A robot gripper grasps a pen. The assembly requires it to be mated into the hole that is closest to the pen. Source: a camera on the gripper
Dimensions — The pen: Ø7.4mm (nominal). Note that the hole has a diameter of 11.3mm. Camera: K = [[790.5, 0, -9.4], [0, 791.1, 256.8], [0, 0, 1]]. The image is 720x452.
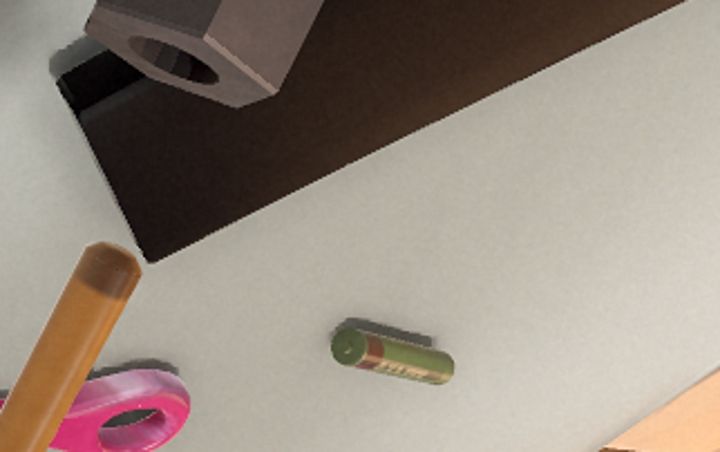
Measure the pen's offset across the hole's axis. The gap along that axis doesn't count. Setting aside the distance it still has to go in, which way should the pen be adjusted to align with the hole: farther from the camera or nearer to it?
Nearer
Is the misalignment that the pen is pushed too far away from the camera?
Yes
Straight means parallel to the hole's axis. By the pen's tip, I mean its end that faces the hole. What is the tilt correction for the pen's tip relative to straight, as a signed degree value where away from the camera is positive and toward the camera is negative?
+15°
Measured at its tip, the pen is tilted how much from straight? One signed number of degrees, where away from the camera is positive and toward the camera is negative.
-15°
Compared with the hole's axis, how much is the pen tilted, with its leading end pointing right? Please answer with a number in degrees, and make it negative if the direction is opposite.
1
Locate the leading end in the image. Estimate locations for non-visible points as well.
(118, 250)
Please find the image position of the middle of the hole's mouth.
(172, 61)
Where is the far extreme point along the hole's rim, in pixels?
(168, 72)
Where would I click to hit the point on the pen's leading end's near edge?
(115, 257)
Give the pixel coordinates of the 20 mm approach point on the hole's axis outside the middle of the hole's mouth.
(94, 219)
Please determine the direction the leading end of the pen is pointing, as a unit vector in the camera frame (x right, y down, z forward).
[0.40, -0.86, -0.31]
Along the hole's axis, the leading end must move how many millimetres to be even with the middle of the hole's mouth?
22.0 mm
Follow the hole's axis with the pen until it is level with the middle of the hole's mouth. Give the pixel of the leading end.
(203, 80)
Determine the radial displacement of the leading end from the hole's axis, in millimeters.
4.6
